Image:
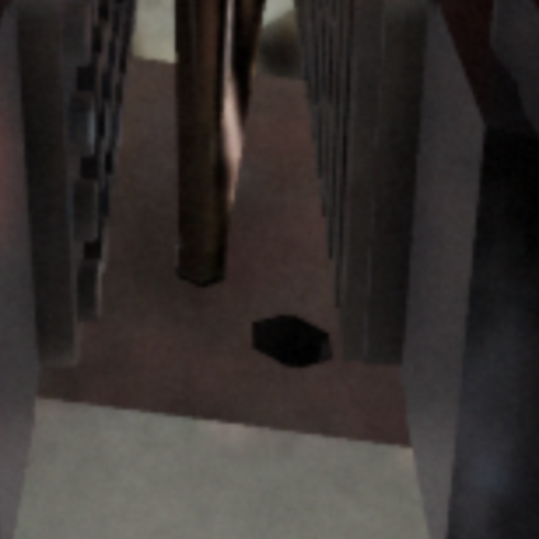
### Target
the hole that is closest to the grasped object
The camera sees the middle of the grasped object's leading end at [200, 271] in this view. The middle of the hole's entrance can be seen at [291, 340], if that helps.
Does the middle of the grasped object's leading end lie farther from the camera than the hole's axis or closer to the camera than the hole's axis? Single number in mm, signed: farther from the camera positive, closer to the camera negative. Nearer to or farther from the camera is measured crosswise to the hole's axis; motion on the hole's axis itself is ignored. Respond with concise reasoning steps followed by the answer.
Leading end at [200, 271], hole at [291, 340]
Gap along the axis ≈ 1.5 mm
Pushed straight in, it lands at [198, 283]
Its miss has a component of 33.6 px farther from the camera
Scale that way ≈ 6.61 px/mm
Offset = 33.6 / 6.61 = 5.1 mm
Answer: 5.1
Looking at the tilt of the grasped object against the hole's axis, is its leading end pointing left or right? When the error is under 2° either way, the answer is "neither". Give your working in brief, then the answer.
Leading end at [200, 271]
20 mm back along its center line: [207, 93]
If it were straight, that would be at [233, 96]
The difference has a component of 25.6 px left
At about 10.62 px/mm, that's 25.6 / 10.62 = 2.4 mm
Its rear end leans asin(2.4 / 20) = 7° that way, so its leading end points right
Answer: right
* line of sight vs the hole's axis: 52°
